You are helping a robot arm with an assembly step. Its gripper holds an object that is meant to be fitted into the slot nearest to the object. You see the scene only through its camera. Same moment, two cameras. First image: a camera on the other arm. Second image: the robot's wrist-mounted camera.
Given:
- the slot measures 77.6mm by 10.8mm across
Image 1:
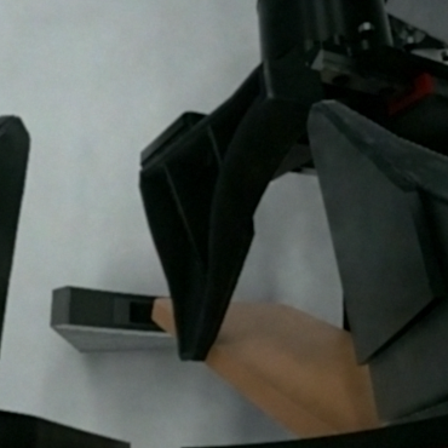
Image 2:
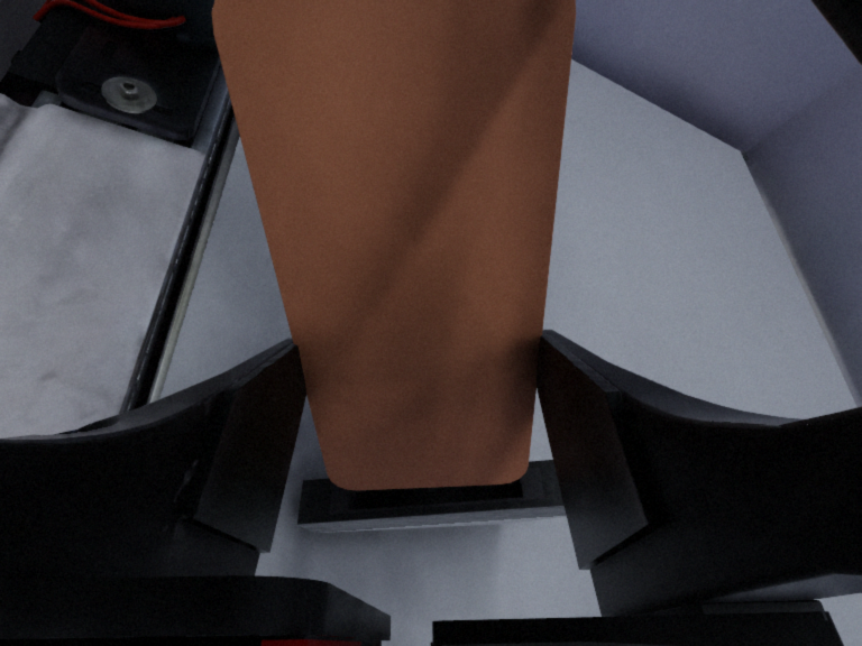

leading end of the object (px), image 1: [219, 309]
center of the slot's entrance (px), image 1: [195, 316]
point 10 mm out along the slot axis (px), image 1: [205, 315]
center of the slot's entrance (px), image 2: [433, 491]
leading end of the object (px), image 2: [428, 478]
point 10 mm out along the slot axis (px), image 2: [429, 485]
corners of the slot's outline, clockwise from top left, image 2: [350, 485], [519, 471], [523, 497], [348, 510]
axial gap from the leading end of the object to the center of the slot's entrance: 24.9 mm
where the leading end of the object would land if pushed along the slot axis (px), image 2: [438, 493]
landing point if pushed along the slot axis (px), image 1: [191, 314]
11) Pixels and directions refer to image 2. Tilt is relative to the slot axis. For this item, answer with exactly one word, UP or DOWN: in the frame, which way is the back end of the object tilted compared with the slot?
UP
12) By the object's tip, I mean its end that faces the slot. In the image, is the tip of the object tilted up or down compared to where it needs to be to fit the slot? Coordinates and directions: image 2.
down
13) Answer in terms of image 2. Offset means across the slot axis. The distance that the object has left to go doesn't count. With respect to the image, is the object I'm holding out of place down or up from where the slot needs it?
down
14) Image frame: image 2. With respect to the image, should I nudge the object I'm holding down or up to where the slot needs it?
up
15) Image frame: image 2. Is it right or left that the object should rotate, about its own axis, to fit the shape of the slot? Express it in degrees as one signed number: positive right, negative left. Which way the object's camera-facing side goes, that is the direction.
-1.5
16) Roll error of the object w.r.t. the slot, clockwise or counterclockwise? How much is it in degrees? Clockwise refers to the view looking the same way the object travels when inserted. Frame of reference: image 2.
1.5° counterclockwise
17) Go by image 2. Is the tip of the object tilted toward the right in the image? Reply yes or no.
no
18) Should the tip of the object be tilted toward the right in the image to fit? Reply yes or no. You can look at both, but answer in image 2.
yes
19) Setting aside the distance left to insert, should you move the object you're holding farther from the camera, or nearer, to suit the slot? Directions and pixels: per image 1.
Farther
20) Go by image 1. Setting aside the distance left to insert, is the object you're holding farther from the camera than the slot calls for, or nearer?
Nearer
